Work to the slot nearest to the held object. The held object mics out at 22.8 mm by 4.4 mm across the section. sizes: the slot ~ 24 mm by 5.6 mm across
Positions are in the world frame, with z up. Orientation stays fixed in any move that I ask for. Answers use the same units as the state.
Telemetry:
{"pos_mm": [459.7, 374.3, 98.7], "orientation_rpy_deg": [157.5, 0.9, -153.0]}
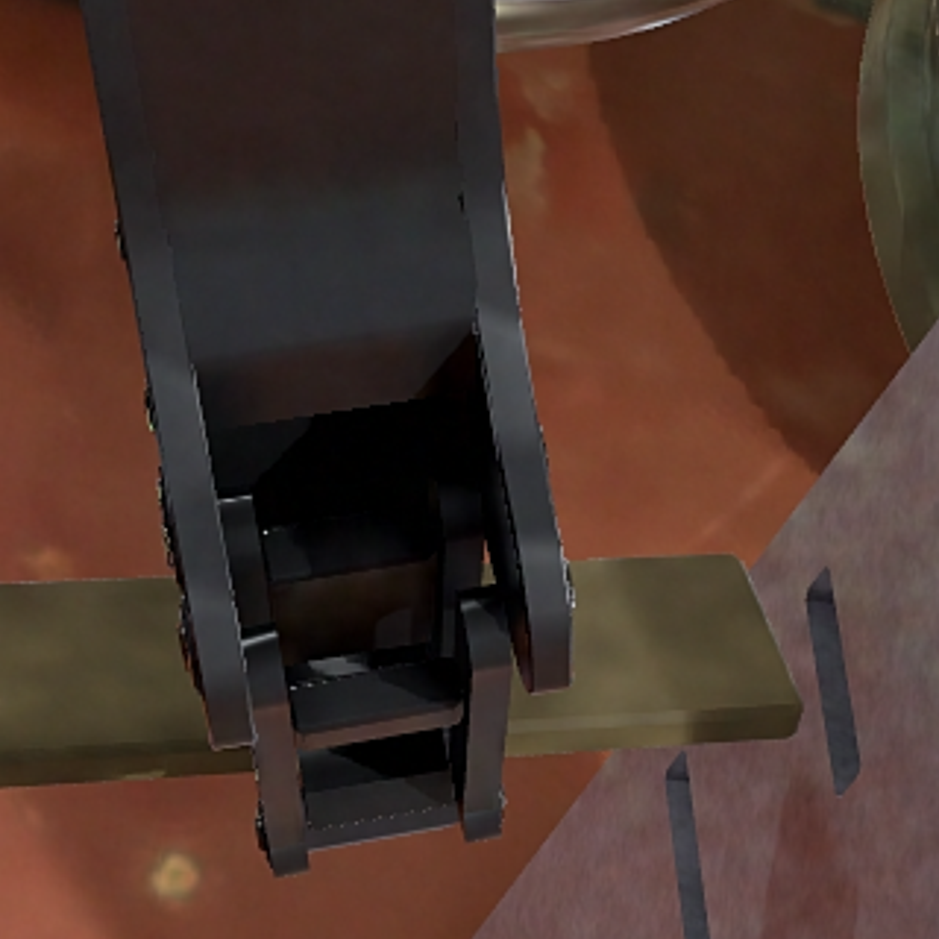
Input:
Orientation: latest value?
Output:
[157.5, 0.9, -153.0]

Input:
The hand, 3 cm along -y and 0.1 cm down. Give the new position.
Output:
[459.7, 344.3, 97.7]
